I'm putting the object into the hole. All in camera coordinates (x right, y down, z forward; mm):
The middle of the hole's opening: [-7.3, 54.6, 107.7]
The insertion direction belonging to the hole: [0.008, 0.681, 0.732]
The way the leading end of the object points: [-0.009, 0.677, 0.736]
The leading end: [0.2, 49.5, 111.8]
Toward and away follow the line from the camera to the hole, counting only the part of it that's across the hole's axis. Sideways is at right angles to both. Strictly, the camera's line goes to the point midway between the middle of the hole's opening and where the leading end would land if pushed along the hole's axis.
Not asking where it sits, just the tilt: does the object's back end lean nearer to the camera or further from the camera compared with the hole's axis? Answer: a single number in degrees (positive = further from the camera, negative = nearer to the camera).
0
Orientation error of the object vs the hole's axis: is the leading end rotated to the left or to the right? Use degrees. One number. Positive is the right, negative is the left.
-1
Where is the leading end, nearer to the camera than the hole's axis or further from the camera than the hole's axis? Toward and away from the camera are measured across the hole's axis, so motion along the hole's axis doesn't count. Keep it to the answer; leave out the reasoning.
further
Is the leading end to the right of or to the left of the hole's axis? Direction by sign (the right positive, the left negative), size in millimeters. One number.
8
